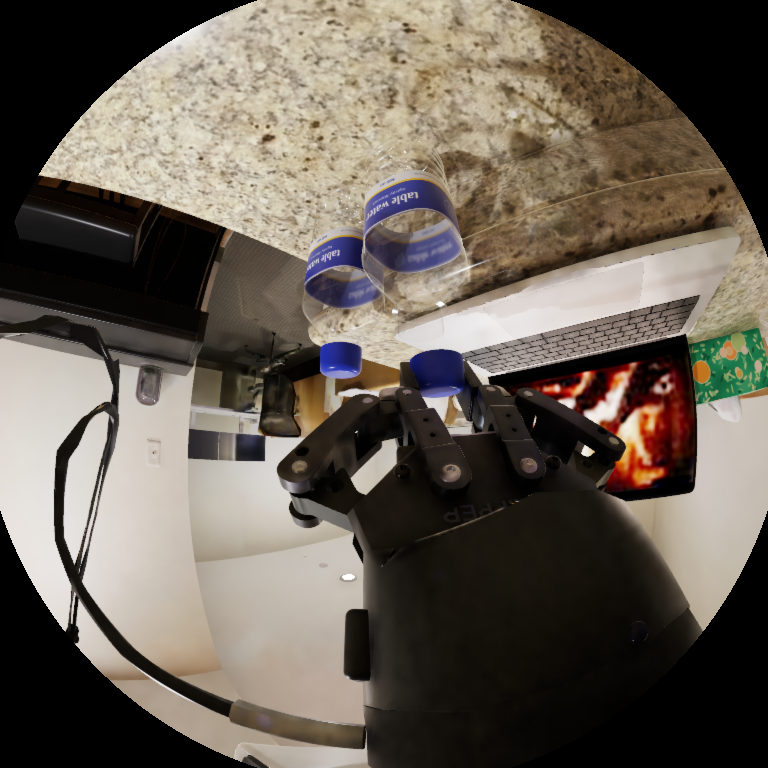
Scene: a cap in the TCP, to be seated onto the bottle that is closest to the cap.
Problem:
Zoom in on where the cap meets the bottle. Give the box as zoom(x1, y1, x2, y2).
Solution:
zoom(380, 300, 510, 430)
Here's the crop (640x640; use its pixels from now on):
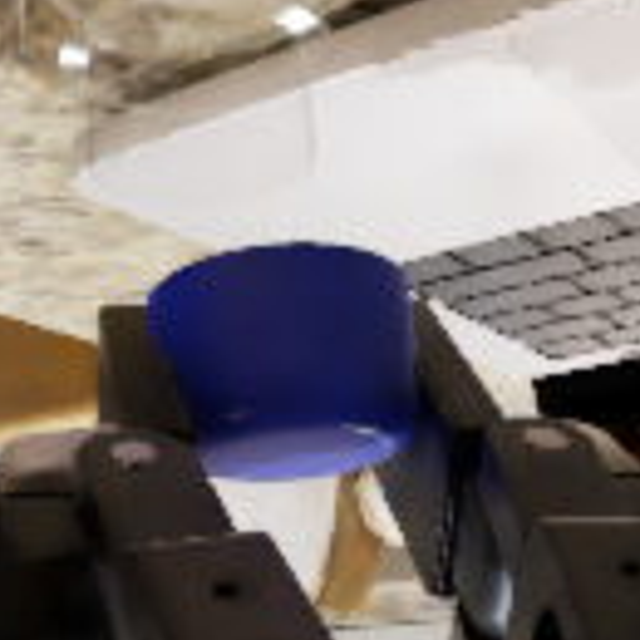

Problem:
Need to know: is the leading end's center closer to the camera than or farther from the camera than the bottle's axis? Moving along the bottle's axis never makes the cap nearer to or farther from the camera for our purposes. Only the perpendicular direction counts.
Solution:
farther

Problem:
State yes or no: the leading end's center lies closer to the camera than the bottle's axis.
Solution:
no

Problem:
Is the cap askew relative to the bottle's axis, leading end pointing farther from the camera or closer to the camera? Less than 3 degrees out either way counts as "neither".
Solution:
farther

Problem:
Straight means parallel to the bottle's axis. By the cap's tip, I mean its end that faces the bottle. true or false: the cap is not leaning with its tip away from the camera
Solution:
false

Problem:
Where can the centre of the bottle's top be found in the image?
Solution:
(203, 167)

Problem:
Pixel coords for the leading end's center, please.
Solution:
(277, 294)

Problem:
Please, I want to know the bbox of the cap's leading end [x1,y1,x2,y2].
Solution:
[147, 239, 407, 339]

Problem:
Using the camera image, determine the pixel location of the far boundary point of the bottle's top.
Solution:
(209, 207)

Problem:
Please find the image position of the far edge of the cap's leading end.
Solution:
(277, 338)

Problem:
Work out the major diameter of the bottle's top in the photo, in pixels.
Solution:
223 px

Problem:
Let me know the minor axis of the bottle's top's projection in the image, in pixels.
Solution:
86 px

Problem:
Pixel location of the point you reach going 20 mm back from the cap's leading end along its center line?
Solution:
(291, 456)

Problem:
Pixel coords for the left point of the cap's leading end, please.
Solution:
(146, 304)

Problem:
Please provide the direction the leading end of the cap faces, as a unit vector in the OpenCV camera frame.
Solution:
[-0.02, -0.95, 0.30]

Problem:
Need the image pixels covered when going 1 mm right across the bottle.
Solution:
8.9

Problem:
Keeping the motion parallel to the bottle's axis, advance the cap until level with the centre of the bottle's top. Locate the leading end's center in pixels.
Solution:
(270, 206)
